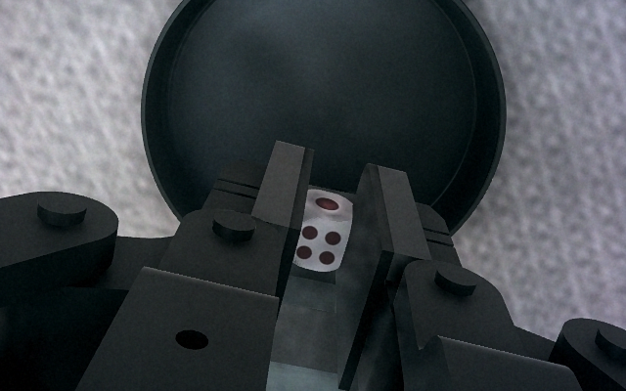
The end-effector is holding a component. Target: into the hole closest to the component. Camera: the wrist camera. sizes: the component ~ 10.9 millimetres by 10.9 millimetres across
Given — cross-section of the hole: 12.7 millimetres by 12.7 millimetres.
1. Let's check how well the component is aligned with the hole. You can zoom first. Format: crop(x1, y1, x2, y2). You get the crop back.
crop(190, 180, 390, 380)
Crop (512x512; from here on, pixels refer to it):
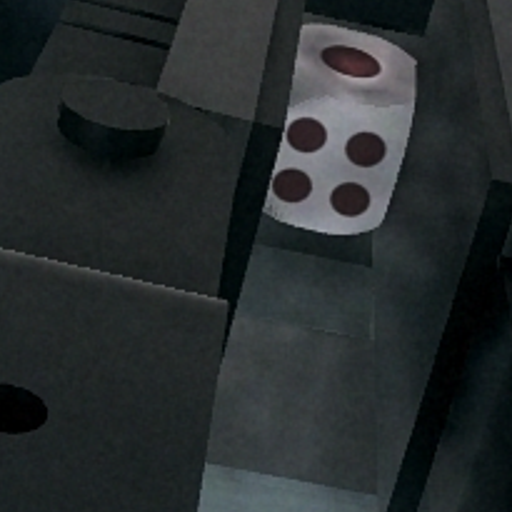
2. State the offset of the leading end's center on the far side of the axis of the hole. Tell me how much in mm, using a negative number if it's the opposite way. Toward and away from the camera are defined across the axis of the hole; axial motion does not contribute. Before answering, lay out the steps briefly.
Leading end at (312, 191), hole at (302, 256)
Gap along the axis ≈ 3.2 mm
Pushed straight in, it lands at (303, 221)
Its miss has a component of 34.0 px away from the camera
Scale that way ≈ 10.12 px/mm
Offset = 34.0 / 10.12 = 3.4 mm
So: 3.4
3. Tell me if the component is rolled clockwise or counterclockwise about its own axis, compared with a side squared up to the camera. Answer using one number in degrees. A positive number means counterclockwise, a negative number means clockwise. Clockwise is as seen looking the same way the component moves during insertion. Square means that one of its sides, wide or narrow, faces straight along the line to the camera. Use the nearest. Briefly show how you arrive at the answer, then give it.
Across its leading end, its midline runs from (238, 174) to (386, 209)
Square to the camera, that would run from (239, 170) to (385, 213)
So it's rolled about 6° counterclockwise
So: 6
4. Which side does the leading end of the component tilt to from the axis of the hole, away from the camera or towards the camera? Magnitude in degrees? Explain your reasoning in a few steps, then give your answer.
If it were straight, the component would be seen about 45° from end-on
It's seen about 59° from end-on
Its tail end leans 59 - 45 = 14° away from the camera, so its leading end points towards the camera
So: 14 deg towards
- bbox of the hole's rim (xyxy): [204, 176, 393, 342]
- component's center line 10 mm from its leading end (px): (347, 73)
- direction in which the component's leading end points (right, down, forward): [-0.24, 0.86, 0.45]
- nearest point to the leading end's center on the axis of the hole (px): (311, 226)
